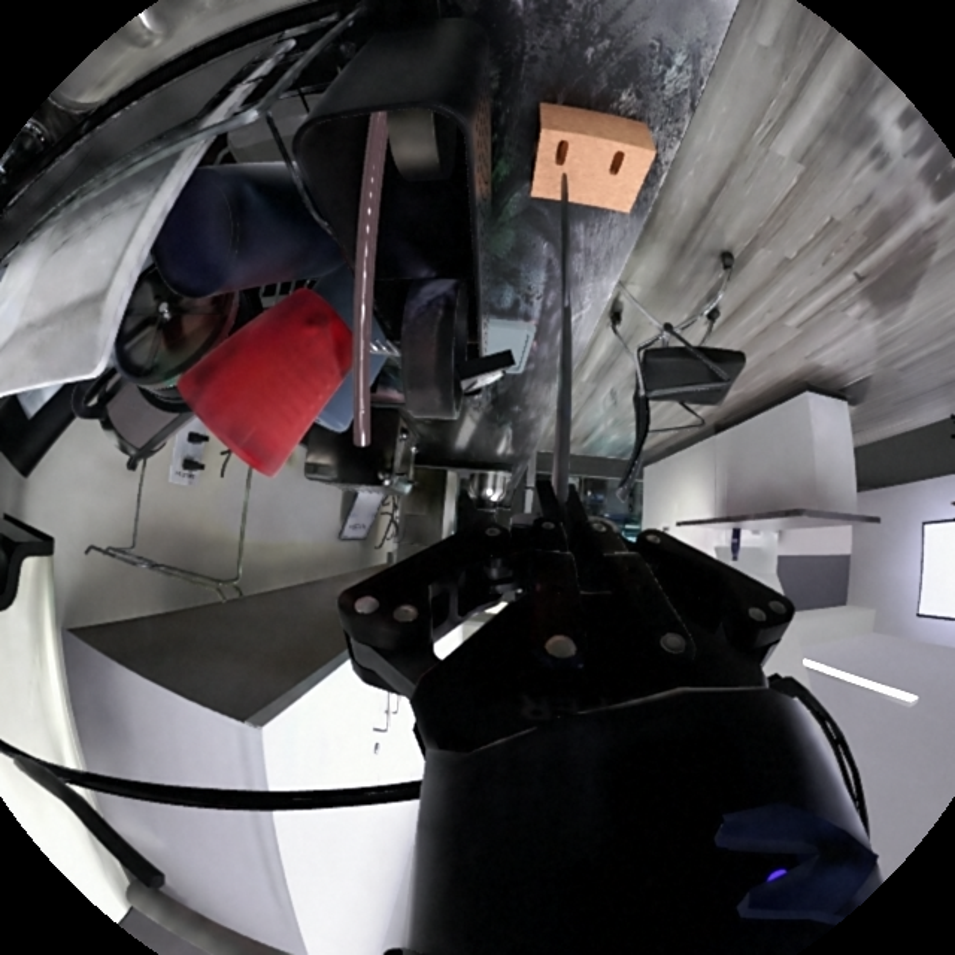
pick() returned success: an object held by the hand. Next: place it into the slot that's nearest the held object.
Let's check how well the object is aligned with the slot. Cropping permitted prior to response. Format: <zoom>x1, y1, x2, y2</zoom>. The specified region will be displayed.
<zoom>500, 110, 660, 270</zoom>
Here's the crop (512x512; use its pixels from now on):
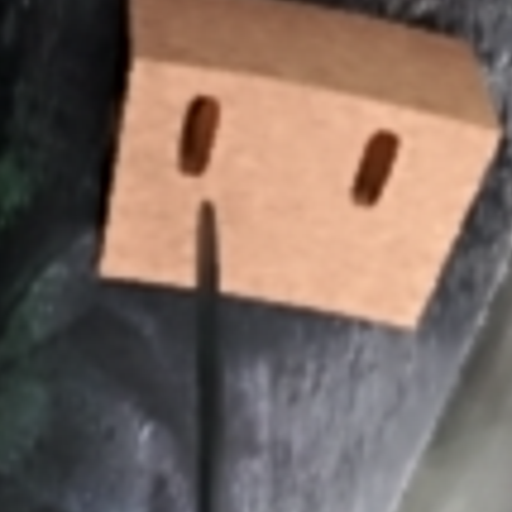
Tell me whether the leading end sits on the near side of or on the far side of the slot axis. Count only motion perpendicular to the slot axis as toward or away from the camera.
near side
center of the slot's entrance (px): (197, 136)
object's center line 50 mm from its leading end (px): (210, 388)
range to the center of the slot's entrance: 28.4 cm
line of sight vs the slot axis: 34°
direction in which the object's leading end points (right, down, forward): [0.09, -0.99, 0.13]
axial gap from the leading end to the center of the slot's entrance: 29.1 mm
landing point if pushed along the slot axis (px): (198, 129)
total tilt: 0°
